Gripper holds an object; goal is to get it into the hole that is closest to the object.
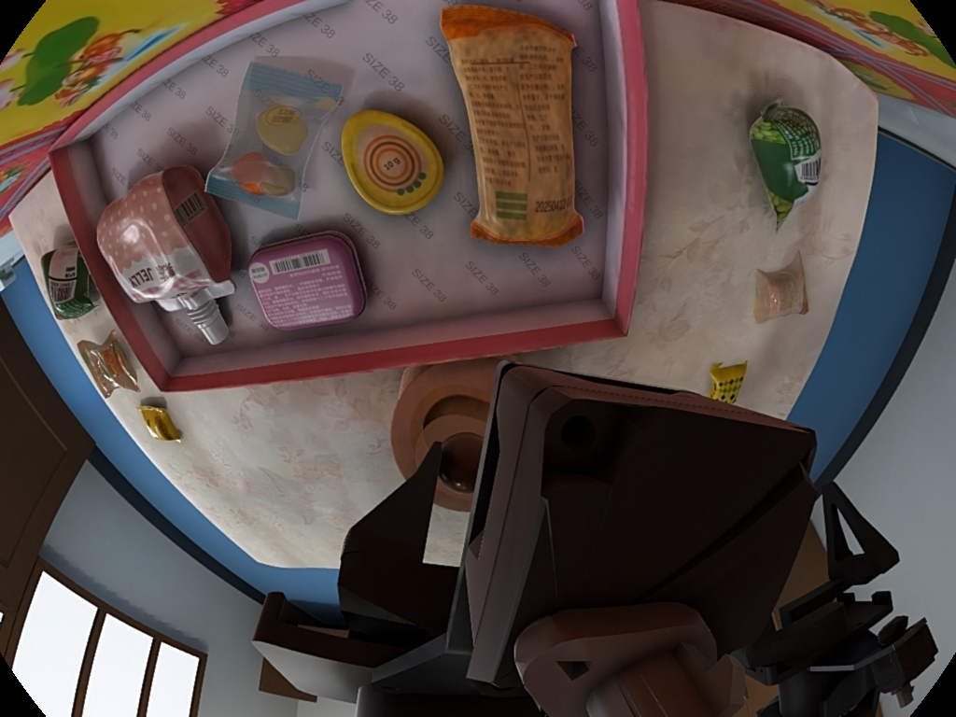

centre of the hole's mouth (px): (472,436)
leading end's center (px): (469,458)
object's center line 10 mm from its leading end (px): (471,466)
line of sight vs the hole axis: 12°
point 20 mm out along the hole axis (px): (475,445)
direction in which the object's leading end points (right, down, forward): [-0.08, -0.10, 0.99]

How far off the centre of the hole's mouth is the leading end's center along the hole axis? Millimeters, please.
Hard to tell from nearly end-on: probably 4 to 25 mm. A side view would settle it.
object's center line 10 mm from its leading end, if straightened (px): (471,464)
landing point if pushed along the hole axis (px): (466,447)

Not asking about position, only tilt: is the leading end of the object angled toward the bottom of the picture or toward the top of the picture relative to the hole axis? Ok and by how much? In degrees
6° up

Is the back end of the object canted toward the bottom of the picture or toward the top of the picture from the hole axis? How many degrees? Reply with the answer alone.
6° down

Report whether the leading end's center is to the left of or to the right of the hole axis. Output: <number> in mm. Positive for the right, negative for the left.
-3.0

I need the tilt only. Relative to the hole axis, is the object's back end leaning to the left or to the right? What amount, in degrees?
1° left

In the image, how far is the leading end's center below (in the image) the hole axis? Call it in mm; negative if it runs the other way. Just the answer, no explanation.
5.6

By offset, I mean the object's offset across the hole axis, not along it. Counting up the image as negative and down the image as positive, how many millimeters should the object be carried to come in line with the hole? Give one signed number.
-5.6 mm
